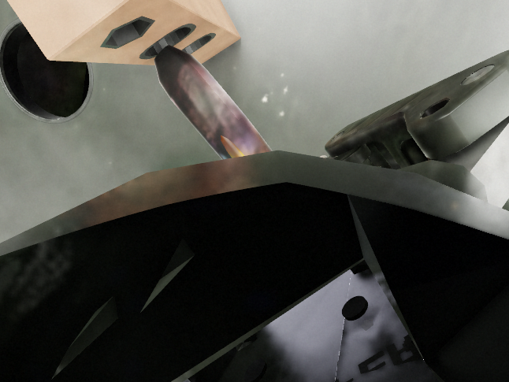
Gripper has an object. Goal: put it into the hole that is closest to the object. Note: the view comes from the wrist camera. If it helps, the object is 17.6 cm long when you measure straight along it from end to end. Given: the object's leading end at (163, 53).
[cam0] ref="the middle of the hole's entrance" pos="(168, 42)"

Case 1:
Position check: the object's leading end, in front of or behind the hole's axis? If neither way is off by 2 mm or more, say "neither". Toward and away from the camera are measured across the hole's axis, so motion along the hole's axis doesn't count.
Behind
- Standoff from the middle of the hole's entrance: 2.0 mm
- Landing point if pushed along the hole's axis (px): (160, 49)
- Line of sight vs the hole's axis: 76°
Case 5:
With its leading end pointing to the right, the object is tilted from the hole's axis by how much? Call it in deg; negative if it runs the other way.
-7
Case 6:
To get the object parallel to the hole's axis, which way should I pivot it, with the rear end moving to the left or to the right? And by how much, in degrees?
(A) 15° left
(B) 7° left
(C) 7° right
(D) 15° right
B
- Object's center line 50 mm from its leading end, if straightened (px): (219, 146)
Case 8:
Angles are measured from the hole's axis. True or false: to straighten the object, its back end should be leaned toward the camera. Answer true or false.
false
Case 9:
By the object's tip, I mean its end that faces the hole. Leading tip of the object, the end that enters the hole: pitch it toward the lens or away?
Toward the lens
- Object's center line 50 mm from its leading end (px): (229, 138)
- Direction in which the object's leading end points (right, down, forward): [-0.62, -0.79, -0.04]
